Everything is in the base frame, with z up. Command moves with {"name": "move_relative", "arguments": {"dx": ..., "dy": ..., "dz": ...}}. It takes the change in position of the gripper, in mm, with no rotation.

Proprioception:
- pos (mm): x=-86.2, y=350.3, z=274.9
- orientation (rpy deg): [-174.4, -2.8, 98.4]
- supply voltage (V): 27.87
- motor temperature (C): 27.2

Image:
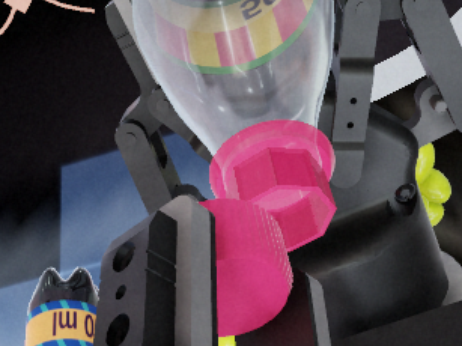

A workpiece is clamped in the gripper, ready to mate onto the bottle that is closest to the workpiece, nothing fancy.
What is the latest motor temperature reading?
27.2 C

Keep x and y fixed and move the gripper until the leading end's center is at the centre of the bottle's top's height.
{"name": "move_relative", "arguments": {"dx": 0.0, "dy": 0.0, "dz": -5.6}}

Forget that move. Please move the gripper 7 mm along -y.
{"name": "move_relative", "arguments": {"dx": 0.0, "dy": -7.0, "dz": 0.0}}
